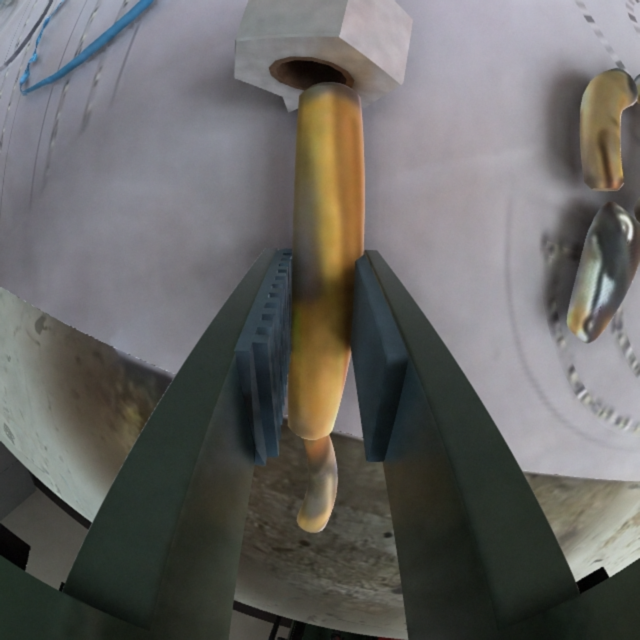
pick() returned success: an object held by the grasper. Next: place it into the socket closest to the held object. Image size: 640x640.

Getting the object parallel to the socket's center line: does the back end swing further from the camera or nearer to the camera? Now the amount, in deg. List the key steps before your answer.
If it were straight, the object would be seen about 66° from end-on
It's seen about 65° from end-on
Its back end leans 66 - 65 = 1° nearer to the camera, so its leading end points further from the camera
Final answer: Further, 1°

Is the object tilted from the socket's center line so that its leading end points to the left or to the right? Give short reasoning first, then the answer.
Leading end at (331, 89)
50 mm back along its center line: (320, 276)
If it were straight, that would be at (296, 272)
The difference has a component of 24.6 px to the right
At about 3.87 px/mm, that's 24.6 / 3.87 = 6.4 mm
Its back end leans asin(6.4 / 50) = 7° that way, so its leading end points to the left
Final answer: Left

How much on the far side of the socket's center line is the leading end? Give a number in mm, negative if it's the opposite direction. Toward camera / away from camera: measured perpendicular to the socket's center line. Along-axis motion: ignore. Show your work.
Leading end at (331, 89), socket at (311, 76)
Gap along the axis ≈ 1.0 mm
Pushed straight in, it lands at (331, 86)
Its miss has a component of 6.5 px further from the camera
Scale that way ≈ 1.53 px/mm
Offset = 6.5 / 1.53 = 4.2 mm
Final answer: 4.2

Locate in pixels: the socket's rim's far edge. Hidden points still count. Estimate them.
(309, 89)

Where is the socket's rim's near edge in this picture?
(313, 61)

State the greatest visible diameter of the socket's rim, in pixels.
71 px

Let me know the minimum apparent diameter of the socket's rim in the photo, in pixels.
28 px

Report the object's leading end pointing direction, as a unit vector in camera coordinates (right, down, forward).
[0.05, -0.96, -0.28]

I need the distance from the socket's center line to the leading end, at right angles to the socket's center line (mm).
7.1 mm
